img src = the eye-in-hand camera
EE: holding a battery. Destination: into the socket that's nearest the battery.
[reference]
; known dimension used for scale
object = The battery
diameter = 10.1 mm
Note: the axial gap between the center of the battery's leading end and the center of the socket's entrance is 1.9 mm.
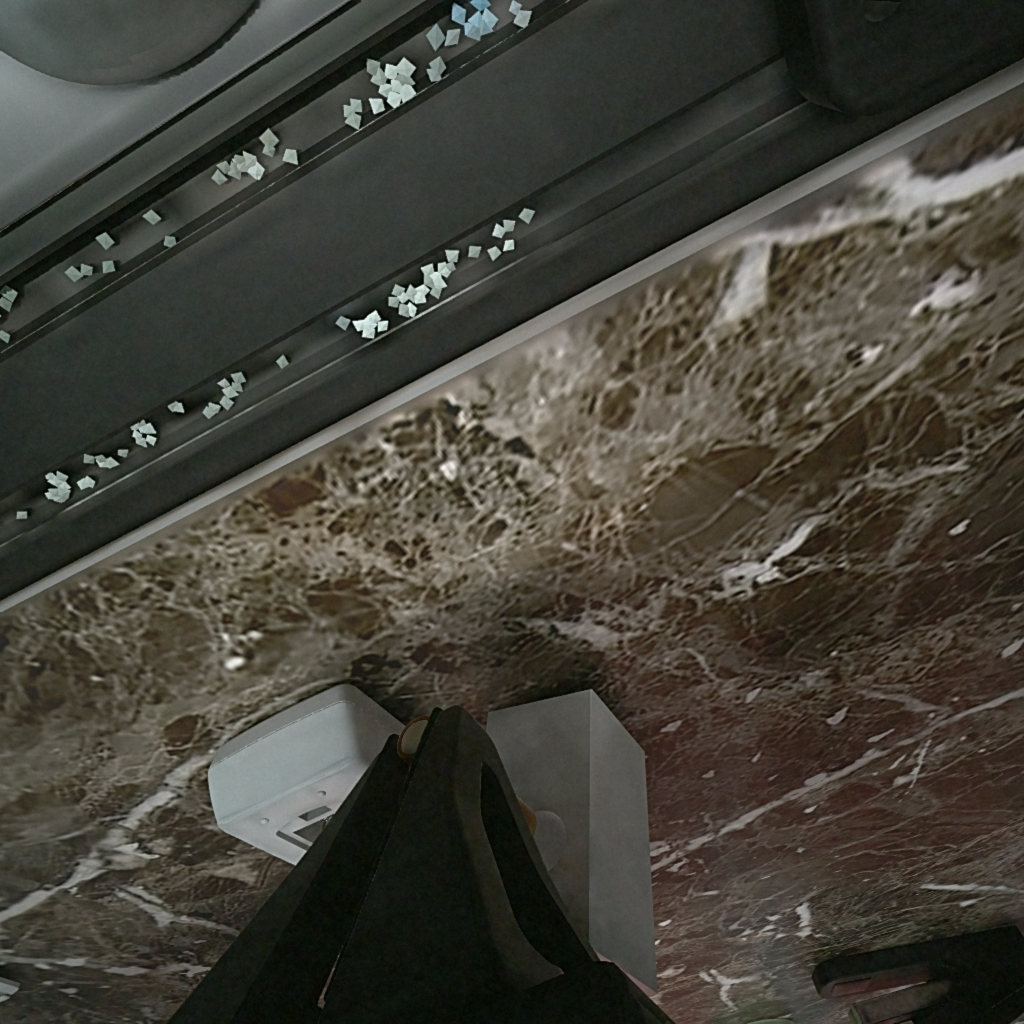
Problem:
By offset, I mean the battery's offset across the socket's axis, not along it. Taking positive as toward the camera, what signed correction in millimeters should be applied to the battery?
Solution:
+4 mm

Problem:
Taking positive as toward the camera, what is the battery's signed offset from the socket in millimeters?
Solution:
-4 mm

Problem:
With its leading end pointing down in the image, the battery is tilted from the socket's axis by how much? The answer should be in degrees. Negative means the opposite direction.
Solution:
2

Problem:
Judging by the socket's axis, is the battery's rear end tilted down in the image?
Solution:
No
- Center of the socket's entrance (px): [538, 842]

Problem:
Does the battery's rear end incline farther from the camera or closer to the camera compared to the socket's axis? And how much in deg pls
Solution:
Farther, 3°

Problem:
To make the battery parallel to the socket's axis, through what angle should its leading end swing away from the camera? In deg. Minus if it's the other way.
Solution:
3
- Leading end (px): [521, 830]
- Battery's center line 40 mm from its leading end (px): [425, 744]
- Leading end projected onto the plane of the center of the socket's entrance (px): [525, 833]
